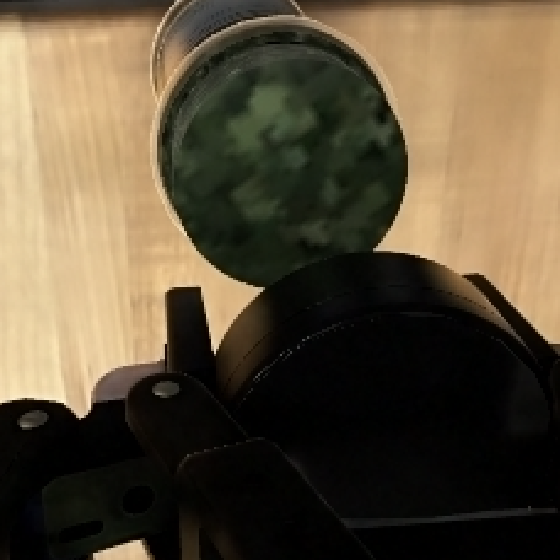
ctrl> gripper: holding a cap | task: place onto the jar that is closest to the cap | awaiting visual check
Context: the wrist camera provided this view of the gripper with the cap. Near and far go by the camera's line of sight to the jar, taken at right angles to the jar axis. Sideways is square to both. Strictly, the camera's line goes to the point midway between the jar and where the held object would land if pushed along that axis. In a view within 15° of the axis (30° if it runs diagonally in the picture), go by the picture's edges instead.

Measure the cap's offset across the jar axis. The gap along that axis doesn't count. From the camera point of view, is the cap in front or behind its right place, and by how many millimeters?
Behind, 28 mm
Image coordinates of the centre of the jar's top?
(290, 182)
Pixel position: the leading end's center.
(357, 393)
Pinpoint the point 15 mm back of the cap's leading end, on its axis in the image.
(379, 444)
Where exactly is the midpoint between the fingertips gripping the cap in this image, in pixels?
(319, 318)
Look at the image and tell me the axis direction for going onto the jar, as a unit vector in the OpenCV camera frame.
[-0.04, -0.49, 0.87]
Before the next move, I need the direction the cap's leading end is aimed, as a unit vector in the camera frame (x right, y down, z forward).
[-0.04, -0.49, 0.87]
